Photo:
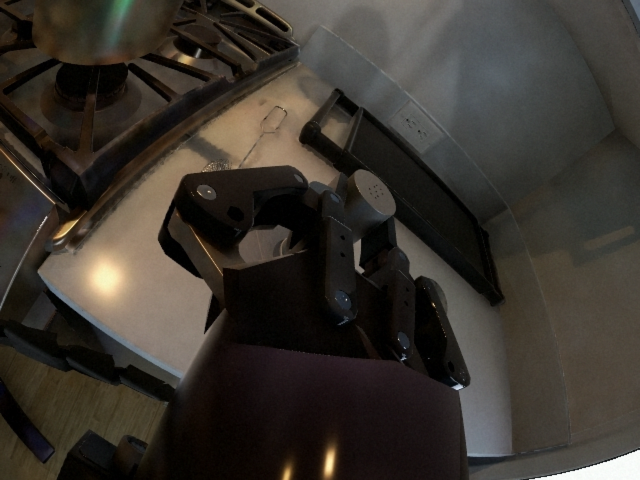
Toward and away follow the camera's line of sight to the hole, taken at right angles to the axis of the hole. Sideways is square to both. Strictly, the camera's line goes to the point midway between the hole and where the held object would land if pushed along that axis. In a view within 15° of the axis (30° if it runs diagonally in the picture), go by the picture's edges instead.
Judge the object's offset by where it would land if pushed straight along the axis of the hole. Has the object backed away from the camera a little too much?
Yes
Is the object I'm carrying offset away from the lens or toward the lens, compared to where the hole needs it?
It's offset away from the lens.
